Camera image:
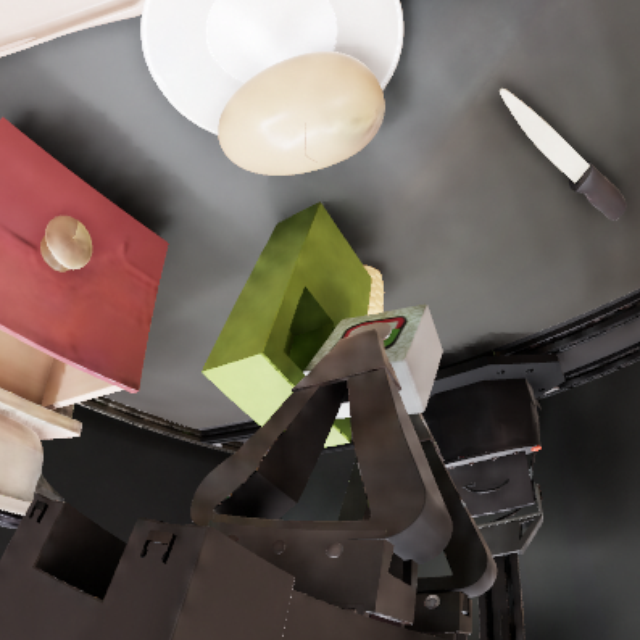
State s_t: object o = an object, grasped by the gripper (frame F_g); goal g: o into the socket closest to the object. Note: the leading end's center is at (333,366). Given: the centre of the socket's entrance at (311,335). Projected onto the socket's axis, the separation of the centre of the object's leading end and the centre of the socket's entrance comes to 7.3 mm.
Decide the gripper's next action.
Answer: Swing the object's tail end 9° up in the image and 3° away from the camera, pivoting on its leading end. Turn it 15° counterclockwise, as seen from its tail end. Shift the object 13.9 mm up in the image and 4.0 mm away from the camera. Then push it straight in.
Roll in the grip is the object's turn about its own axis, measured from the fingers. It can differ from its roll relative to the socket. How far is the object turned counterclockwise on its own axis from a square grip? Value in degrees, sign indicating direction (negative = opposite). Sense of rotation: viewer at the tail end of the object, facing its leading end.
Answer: -14
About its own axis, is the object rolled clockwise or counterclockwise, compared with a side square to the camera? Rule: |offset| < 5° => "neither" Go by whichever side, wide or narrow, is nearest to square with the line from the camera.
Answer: counterclockwise
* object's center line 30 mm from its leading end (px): (409,357)
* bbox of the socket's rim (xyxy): [282, 284, 334, 390]
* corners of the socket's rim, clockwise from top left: (304,284), (334,323), (320,390), (282,350)
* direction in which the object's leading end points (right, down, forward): [-0.85, 0.23, 0.48]
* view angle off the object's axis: 58°
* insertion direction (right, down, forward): [-0.84, 0.38, 0.39]
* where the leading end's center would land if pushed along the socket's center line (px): (317,371)
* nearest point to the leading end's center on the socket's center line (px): (327,330)
